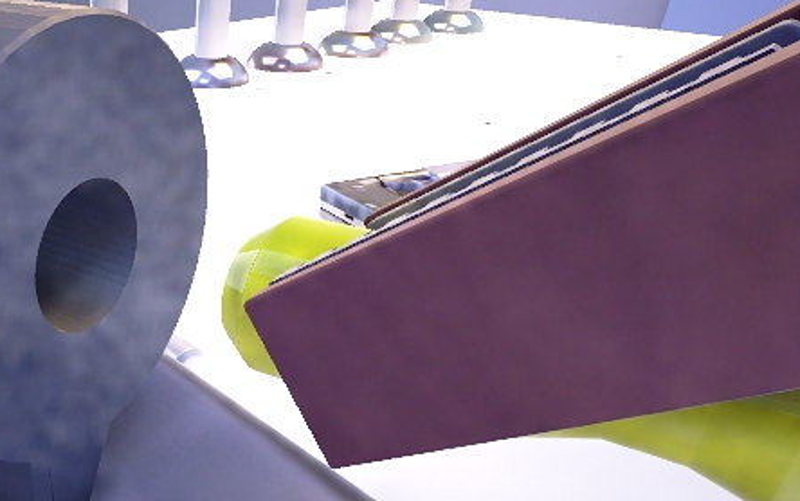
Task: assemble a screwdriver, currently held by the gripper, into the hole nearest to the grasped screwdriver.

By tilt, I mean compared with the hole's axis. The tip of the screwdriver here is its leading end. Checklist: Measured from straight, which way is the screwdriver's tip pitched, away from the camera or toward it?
The tip is pitched 2° away from the camera.

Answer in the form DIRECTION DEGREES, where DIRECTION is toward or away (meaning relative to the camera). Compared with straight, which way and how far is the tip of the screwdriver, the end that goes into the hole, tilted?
away 2

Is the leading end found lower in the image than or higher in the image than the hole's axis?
Higher

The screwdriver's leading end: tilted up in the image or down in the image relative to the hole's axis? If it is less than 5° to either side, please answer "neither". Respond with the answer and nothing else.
neither

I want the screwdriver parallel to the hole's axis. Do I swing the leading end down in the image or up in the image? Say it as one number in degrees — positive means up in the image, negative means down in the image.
+2

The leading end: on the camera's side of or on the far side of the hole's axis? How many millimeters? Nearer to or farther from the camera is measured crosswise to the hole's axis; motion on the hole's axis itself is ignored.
4 mm to the far side

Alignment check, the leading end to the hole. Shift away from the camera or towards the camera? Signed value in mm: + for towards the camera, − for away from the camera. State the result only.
+4

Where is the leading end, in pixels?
[248, 287]

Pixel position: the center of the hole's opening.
[89, 257]

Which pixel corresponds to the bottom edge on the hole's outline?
[67, 333]

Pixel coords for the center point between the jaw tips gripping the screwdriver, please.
[363, 324]

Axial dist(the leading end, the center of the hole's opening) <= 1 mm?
No

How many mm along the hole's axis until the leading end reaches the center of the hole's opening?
21 mm

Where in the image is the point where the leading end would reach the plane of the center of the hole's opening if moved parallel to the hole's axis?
[111, 246]
